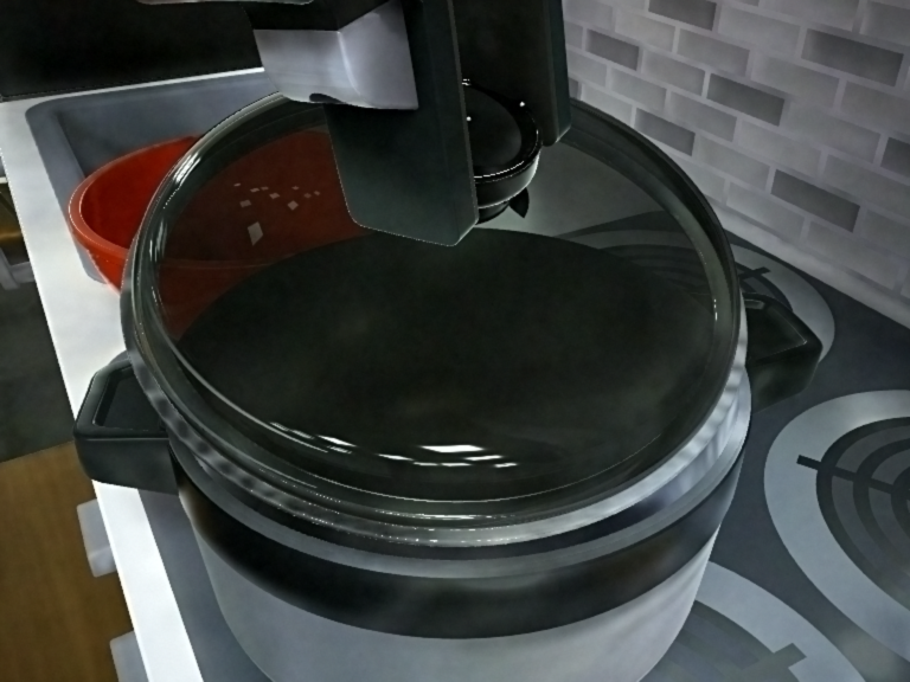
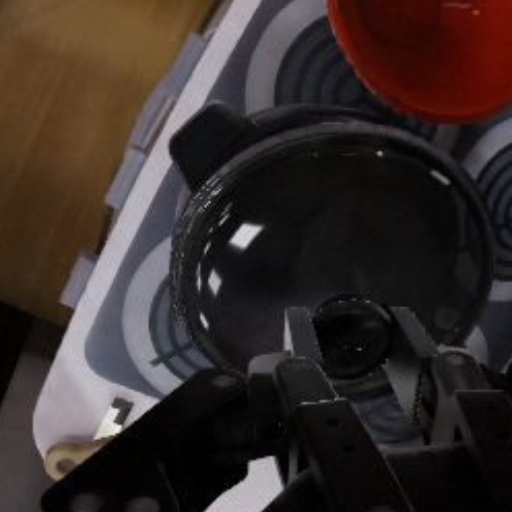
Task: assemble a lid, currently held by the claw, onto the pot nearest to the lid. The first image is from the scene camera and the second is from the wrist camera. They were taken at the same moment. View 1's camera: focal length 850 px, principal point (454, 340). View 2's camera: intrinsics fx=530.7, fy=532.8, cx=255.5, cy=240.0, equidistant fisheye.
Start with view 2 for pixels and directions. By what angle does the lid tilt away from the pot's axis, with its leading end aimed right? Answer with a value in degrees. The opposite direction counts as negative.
10
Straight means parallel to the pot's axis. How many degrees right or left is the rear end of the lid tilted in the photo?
10° left.
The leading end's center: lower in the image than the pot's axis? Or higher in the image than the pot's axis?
higher
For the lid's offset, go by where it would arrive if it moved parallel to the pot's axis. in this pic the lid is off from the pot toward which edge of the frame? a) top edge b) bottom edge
a
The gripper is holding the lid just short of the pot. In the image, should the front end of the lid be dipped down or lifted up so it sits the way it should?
down
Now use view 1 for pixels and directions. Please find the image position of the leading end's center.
(441, 275)
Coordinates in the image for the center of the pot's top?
(447, 352)
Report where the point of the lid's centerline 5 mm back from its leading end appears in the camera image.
(443, 257)
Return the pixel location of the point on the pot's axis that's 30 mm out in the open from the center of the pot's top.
(447, 224)
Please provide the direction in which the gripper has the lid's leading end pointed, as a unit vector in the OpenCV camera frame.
[-0.09, 0.66, 0.75]
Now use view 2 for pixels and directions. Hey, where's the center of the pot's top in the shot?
(324, 263)
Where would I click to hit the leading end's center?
(337, 280)
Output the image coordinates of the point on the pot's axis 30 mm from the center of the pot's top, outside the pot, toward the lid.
(349, 295)
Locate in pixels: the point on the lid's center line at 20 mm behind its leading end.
(344, 316)
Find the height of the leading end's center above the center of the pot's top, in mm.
18.9
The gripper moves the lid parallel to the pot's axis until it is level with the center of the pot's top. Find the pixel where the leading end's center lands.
(321, 261)
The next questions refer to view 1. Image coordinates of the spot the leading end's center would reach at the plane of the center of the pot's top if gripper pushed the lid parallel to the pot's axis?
(441, 353)
